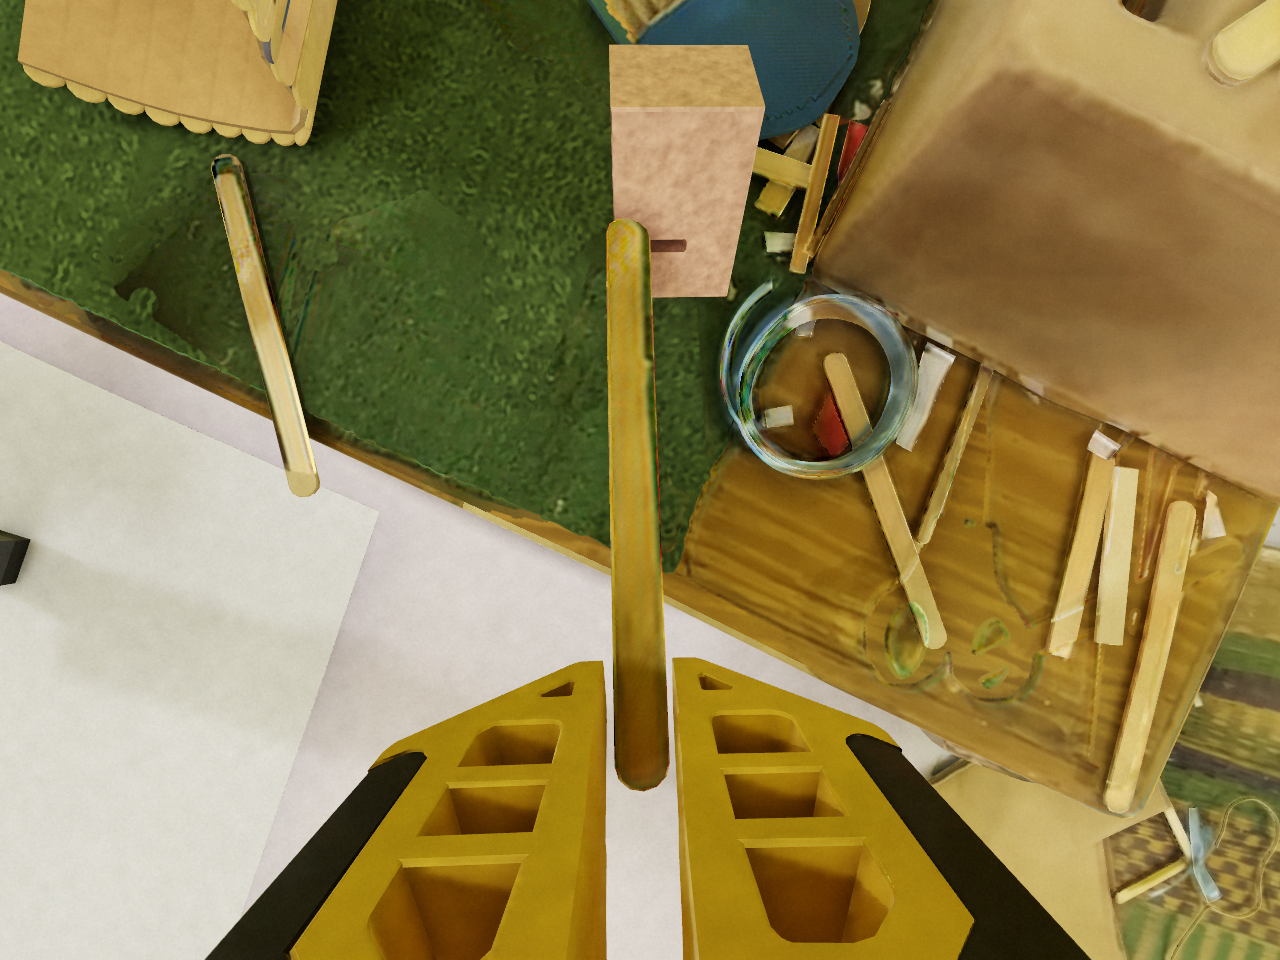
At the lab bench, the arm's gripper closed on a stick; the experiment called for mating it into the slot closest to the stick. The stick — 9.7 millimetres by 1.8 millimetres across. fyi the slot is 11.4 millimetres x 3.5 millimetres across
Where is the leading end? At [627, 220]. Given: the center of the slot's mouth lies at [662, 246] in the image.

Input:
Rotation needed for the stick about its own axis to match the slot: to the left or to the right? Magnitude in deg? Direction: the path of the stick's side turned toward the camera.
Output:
12° left
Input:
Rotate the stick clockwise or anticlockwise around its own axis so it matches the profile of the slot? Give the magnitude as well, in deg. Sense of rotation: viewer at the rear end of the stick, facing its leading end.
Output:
12° anticlockwise
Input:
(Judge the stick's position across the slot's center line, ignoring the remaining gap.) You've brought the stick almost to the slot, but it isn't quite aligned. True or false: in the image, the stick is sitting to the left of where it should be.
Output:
True
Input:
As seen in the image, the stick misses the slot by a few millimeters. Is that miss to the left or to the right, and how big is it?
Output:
To the left, 7.6 mm
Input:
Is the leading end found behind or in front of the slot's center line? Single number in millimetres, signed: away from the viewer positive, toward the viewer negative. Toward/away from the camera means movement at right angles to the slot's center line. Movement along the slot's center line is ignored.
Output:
-9.6
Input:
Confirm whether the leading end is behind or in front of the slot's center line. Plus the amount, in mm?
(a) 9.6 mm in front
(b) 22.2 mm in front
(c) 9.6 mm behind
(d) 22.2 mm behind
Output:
a
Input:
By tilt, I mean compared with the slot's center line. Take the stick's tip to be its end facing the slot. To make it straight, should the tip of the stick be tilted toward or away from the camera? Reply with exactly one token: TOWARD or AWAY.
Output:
AWAY
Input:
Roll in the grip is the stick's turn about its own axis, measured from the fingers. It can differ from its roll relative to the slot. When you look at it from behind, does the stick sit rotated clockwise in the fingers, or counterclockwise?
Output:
clockwise
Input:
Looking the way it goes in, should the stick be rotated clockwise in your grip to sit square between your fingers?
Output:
No
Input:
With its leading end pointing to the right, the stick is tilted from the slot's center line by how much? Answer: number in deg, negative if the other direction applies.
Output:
2
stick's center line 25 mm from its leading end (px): [630, 322]
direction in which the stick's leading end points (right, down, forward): [-0.03, -0.97, 0.23]
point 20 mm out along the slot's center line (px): [668, 306]
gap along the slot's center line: 2.8 mm
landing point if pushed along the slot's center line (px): [627, 212]
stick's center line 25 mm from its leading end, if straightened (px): [631, 300]
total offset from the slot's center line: 12.2 mm
